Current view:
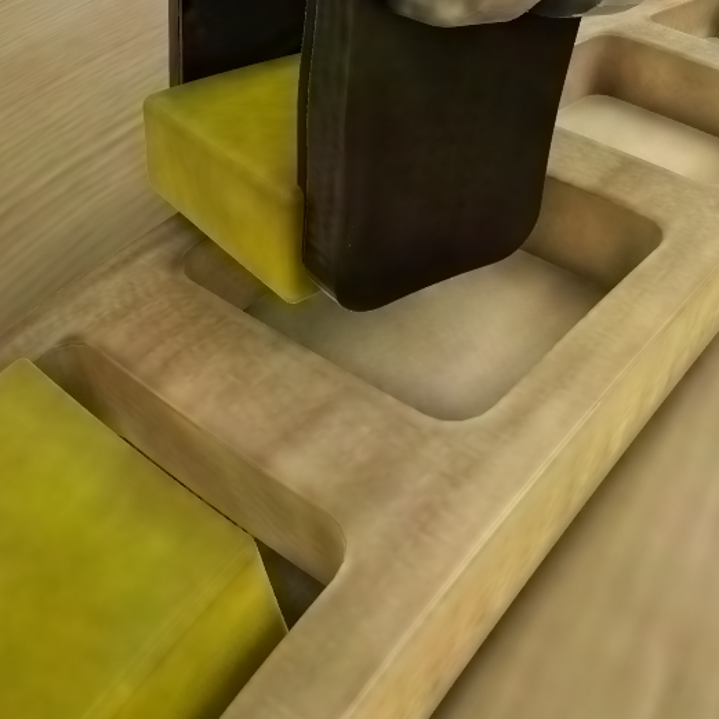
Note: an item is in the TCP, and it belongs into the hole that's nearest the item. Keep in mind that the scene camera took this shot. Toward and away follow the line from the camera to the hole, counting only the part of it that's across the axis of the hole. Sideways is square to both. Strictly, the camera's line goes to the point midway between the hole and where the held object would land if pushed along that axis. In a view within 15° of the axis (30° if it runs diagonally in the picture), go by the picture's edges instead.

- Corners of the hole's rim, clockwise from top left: [163, 263], [408, 120], [678, 229], [463, 435]

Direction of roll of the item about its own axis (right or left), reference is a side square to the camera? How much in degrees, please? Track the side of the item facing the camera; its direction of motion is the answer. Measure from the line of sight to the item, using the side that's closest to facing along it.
34° right
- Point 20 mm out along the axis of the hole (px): [435, 53]

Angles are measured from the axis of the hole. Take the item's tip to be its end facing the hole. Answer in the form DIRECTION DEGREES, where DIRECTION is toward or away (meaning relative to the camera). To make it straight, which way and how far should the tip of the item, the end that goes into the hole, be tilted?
away 4
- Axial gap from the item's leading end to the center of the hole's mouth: 0.19 cm

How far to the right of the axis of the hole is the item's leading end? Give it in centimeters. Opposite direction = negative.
-0.95

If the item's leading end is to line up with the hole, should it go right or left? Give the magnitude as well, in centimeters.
0.95 cm right
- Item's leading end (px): [336, 191]
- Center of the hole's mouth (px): [425, 238]

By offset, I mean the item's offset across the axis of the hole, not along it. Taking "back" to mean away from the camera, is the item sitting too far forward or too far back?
too far back
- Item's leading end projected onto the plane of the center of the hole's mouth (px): [336, 207]
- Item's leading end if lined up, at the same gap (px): [426, 222]

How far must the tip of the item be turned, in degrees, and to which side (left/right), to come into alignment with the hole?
2 degrees, right

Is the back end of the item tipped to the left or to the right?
right

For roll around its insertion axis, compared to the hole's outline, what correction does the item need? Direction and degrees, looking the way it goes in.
Counterclockwise 10°

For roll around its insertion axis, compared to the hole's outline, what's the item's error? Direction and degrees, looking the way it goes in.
Clockwise 10°
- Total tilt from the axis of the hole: 4°
